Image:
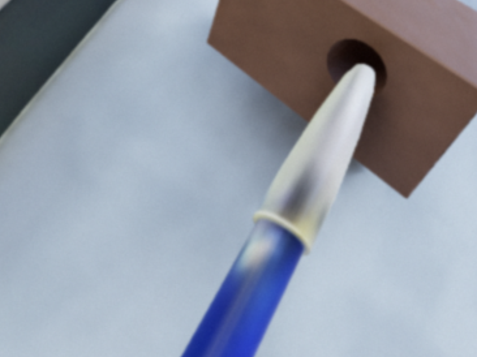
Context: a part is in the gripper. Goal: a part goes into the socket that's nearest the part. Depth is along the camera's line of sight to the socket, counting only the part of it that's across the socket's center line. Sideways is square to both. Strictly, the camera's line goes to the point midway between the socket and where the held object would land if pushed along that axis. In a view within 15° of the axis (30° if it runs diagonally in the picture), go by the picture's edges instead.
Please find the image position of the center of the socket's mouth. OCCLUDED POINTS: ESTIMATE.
x=355, y=69

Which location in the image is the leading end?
x=365, y=70

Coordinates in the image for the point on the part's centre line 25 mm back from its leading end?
x=312, y=173

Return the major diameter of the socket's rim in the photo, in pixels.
67

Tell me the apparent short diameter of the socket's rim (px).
51

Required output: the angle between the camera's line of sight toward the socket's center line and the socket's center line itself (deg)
38

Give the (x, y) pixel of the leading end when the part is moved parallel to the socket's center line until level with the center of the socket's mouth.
x=372, y=62

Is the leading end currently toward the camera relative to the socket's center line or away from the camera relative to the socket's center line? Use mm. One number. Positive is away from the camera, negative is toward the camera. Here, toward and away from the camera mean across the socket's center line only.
-4

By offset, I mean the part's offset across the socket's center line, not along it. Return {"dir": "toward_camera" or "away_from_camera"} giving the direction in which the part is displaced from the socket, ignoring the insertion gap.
{"dir": "toward_camera"}

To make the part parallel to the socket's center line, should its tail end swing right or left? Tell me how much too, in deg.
12° left

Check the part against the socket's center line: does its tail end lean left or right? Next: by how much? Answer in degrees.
12° right

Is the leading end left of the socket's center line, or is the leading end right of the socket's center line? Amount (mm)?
2 mm right

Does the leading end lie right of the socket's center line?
yes

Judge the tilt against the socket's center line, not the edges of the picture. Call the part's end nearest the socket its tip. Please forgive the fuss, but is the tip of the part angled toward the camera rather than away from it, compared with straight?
Yes

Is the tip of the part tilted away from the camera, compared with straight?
No
